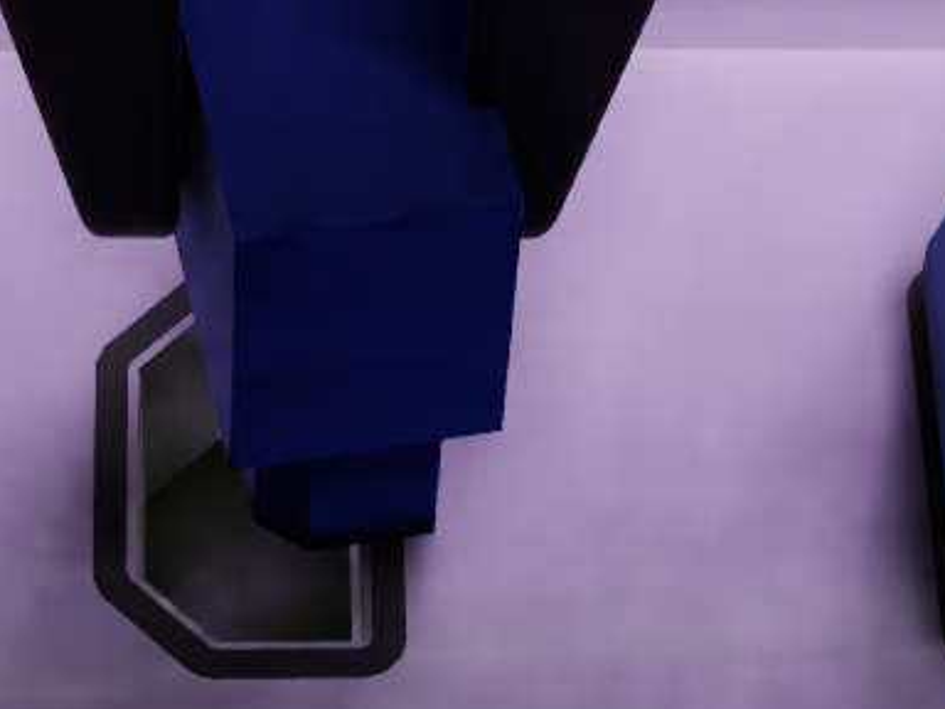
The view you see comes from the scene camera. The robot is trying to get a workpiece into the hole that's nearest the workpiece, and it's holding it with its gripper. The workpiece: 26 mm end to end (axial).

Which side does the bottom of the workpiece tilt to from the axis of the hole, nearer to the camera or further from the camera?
Nearer
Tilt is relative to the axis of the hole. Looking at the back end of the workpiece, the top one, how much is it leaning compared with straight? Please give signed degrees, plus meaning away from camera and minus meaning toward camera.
+3°
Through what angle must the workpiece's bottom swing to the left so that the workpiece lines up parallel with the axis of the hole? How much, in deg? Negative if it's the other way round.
-1
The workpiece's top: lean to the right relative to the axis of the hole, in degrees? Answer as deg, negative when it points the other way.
1
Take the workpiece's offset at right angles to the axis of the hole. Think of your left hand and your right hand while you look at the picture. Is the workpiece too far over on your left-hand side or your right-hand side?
It's too far over on the right-hand side.
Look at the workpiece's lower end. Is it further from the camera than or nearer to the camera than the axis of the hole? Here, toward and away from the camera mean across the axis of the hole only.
Further
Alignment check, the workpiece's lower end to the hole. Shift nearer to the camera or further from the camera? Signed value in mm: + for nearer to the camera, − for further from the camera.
3
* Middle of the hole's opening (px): (247, 464)
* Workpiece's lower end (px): (312, 402)
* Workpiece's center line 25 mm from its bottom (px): (328, 46)
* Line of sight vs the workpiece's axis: 37°
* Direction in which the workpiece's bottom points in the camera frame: [-0.03, 0.62, 0.78]
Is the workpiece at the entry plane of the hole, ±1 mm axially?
Yes
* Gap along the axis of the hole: 1 mm
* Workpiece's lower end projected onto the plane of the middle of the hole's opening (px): (312, 411)
